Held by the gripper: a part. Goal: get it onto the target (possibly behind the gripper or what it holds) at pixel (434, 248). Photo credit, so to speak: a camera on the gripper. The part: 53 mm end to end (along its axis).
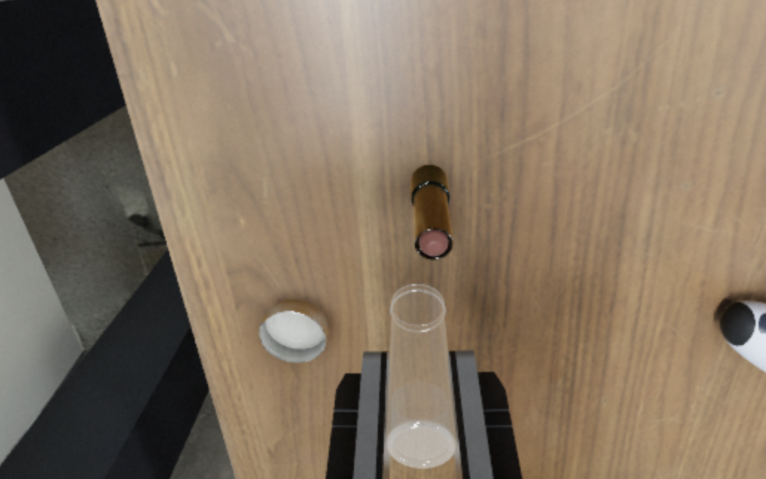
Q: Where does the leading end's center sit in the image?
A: (417, 305)

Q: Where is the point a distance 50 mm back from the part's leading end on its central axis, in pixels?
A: (420, 437)

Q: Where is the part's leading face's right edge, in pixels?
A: (444, 304)

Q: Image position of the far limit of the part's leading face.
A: (418, 325)

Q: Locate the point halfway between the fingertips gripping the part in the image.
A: (419, 391)

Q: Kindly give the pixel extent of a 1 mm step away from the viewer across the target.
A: 2.2

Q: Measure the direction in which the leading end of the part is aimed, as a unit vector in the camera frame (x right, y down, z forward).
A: [0.06, -0.49, 0.87]

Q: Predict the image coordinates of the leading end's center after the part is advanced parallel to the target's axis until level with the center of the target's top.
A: (416, 252)

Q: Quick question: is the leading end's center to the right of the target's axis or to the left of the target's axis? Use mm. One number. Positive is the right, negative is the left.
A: -7

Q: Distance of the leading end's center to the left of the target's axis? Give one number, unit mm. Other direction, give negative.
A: 7

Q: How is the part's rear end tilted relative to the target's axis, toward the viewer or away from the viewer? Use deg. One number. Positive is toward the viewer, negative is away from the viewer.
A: -1

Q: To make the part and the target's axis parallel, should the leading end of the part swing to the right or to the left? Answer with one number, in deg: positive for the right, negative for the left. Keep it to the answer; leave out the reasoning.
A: 0
